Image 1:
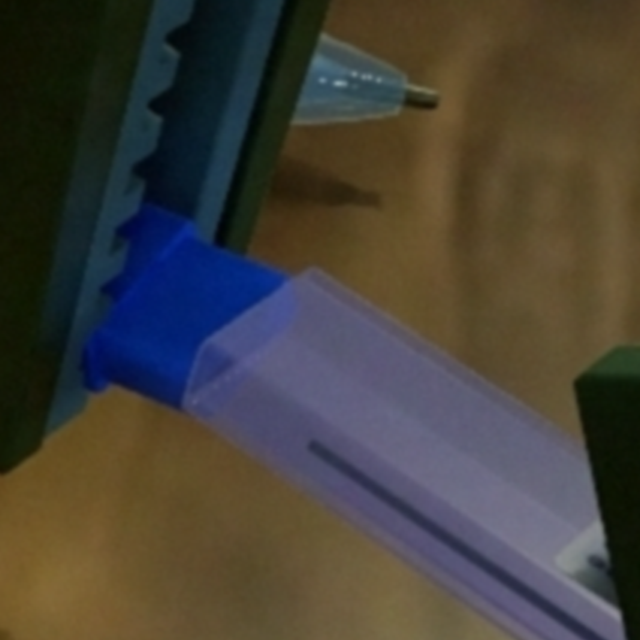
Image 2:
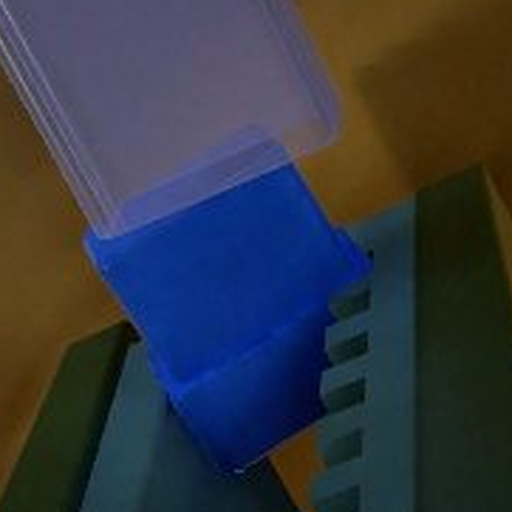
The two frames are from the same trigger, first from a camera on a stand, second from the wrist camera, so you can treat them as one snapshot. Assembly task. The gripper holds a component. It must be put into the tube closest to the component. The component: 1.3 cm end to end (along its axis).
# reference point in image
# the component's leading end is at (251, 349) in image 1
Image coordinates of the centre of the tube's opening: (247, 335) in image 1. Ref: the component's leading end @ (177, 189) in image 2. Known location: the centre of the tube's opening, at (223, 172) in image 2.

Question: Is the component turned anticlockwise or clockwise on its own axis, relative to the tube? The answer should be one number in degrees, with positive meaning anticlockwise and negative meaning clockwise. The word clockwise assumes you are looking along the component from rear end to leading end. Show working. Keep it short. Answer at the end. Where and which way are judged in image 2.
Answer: Across its leading end, its midline runs from (84, 250) to (270, 128)
Matched to the tube, that would run from (81, 232) to (277, 144)
So it's rolled about 18° clockwise
=> -18

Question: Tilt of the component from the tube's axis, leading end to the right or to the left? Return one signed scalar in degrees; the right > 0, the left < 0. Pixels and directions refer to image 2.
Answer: -4

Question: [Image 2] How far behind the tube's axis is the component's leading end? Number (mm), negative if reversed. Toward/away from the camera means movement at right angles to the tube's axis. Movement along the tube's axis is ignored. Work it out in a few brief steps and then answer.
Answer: Image 2: leading end at (177, 189), tube at (223, 172)
Image 1: leading end at (251, 349), tube at (247, 335)
Let g be the gap along the axis, d the offset away from image 2's camera, and s the offset to the right in image 2
s ≈ -2.0 mm
In image 2 it looks -0.3 mm out along the axis: 0.96 g - 0.28 d = -0.3
In image 1 it looks 0.5 mm across the axis (down is positive): 0.56 d + 0.83 s = 0.5
Solving: g = 0.8 mm, d = 3.9 mm
=> 3.9

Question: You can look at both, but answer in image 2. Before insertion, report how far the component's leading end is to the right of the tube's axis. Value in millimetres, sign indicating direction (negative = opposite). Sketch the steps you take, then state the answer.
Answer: Leading end at (177, 189), tube at (223, 172)
Gap along the axis ≈ 0.9 mm
Pushed straight in, it lands at (168, 172)
Its miss has a component of 47.8 px to the left
Scale that way ≈ 24.49 px/mm
Offset = 47.8 / 24.49 = 2.0 mm
=> -2.0

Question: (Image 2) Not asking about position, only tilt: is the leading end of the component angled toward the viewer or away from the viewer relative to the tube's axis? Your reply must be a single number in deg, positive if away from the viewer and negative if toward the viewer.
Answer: -13

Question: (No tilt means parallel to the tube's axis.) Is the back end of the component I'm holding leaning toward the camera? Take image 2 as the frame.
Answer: No.
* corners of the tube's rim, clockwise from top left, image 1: (202, 346), (307, 272), (289, 325), (186, 400)
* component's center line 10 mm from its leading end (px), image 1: (107, 292)
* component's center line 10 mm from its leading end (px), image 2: (285, 352)
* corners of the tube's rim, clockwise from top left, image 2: (124, 200), (332, 110), (329, 142), (112, 235)
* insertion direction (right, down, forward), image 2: [-0.44, -0.84, -0.33]
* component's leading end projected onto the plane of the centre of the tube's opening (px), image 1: (263, 358)

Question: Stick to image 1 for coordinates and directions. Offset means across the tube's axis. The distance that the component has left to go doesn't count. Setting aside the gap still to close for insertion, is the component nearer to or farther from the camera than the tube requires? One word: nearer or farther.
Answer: farther

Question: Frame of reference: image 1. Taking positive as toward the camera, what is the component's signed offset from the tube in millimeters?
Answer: -4.2 mm
